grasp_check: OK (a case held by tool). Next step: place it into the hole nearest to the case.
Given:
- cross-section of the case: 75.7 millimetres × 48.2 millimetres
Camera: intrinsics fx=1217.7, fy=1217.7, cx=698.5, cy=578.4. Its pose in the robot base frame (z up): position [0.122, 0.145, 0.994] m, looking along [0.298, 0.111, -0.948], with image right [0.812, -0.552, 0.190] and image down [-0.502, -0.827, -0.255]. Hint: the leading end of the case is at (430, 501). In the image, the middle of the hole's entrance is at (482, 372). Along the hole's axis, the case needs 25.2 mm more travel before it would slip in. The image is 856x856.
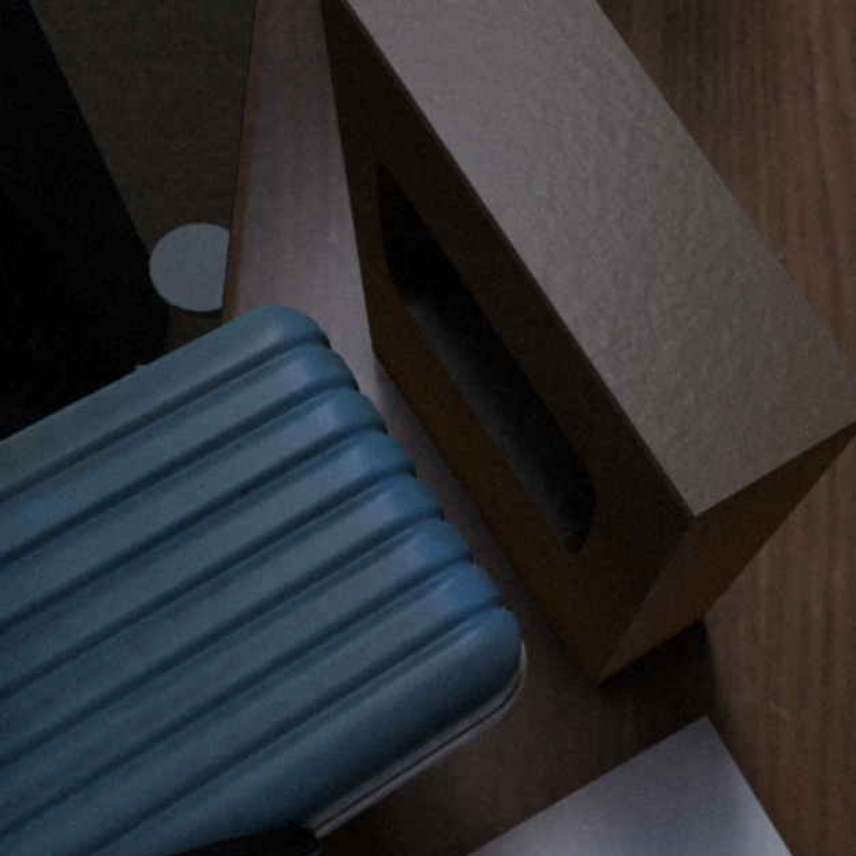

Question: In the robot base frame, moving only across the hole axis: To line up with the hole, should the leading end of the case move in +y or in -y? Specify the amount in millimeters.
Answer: +y, 23.5 mm
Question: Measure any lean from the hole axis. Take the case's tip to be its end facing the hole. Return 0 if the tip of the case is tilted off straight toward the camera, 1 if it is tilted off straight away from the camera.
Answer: 0
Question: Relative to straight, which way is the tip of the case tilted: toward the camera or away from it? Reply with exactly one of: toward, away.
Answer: toward
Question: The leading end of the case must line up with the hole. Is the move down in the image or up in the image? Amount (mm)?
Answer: Up, 16.2 mm
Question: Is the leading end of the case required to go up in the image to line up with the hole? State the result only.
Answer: Yes
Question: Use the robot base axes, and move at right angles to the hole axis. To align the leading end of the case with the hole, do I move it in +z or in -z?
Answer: -z
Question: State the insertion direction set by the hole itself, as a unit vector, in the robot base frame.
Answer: [1.00, 0.00, 0.00]
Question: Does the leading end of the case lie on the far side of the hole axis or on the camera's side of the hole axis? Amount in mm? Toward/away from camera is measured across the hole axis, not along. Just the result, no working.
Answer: Camera's side, 25.6 mm
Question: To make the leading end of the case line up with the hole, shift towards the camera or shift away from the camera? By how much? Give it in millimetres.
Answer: Away, 25.6 mm
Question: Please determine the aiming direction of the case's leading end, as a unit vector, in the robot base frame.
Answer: [1.00, 0.02, 0.04]
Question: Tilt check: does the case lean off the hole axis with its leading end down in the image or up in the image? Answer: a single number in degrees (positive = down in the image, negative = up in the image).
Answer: -2
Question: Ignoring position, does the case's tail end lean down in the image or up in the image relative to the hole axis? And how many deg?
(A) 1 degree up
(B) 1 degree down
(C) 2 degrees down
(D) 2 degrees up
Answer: C
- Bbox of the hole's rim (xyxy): [370, 141, 603, 569]
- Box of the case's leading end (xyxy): [317, 307, 536, 669]
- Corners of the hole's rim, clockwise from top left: (370, 141), (603, 492), (576, 569), (385, 277)
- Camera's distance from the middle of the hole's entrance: 24.7 cm
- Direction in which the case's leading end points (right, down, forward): [0.81, -0.53, 0.26]
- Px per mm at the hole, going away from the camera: 1.2
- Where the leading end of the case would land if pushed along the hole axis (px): (553, 433)
